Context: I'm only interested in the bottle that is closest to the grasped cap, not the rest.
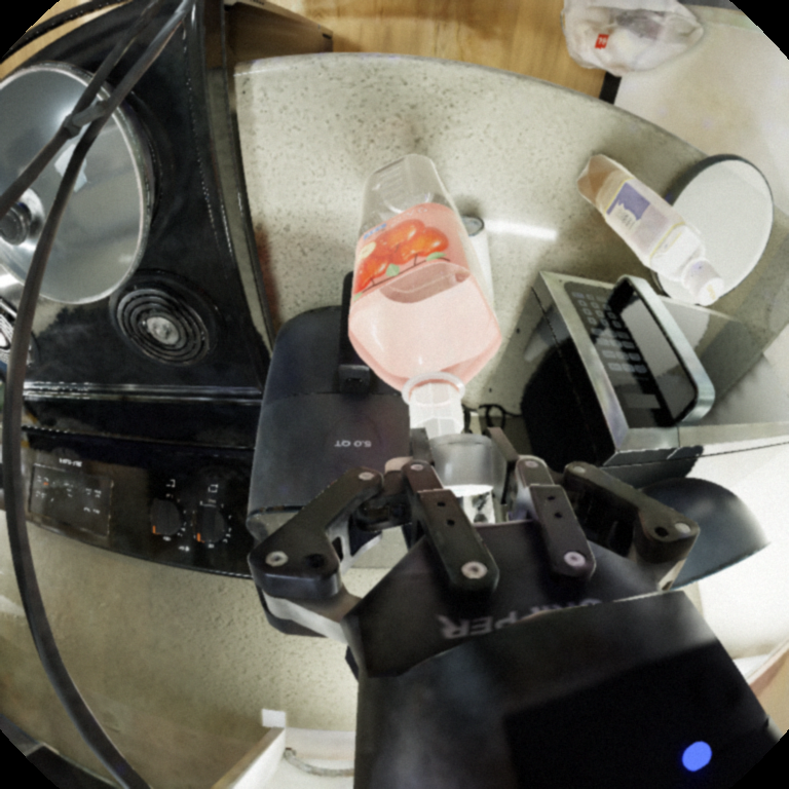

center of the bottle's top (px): (437, 430)
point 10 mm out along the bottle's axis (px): (438, 449)

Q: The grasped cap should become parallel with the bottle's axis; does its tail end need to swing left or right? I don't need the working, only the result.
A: right
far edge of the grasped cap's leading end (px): (458, 452)

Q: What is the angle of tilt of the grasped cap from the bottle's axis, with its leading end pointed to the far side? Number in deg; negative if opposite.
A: -10

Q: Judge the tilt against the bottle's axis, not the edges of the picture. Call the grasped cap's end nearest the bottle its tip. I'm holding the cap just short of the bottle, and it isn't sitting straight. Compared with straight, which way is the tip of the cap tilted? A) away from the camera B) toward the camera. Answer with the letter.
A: B
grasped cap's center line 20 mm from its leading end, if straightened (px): (462, 482)
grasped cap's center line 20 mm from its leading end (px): (460, 485)
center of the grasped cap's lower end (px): (457, 443)
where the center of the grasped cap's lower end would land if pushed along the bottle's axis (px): (455, 427)
